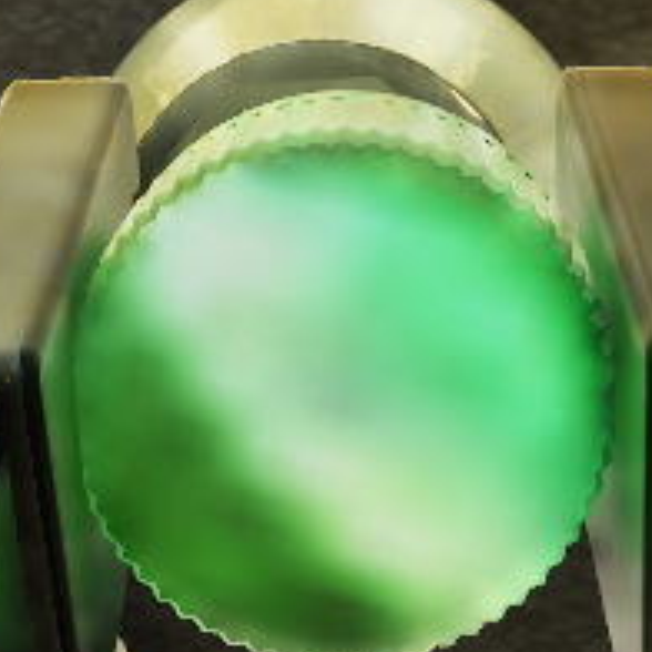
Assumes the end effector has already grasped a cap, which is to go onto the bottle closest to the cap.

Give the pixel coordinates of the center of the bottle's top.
[314, 259]
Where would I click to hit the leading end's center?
[348, 332]
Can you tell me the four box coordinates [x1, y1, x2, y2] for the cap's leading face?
[104, 90, 590, 565]
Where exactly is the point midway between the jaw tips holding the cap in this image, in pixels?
[348, 219]
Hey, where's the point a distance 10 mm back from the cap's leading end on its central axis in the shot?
[344, 378]
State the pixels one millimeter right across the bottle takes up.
18.1
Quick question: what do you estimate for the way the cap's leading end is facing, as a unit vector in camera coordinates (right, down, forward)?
[-0.02, -0.15, 0.99]
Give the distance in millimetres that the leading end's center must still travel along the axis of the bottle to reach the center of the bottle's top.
Can't tell exactly from nearly end-on: about 0 to 9 mm. A side view would settle it.
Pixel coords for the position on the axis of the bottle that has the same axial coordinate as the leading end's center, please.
[312, 262]
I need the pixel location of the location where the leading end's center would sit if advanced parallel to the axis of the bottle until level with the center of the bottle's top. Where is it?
[349, 327]
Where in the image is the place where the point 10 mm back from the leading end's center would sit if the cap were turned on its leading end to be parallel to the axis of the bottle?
[345, 349]
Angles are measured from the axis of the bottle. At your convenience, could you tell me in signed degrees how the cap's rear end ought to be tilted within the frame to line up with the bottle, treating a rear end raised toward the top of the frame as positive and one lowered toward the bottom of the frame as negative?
+8°
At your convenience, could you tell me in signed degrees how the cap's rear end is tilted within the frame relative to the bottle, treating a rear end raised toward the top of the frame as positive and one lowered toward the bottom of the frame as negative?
-8°
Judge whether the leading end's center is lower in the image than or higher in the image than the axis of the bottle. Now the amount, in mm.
3.7 mm lower
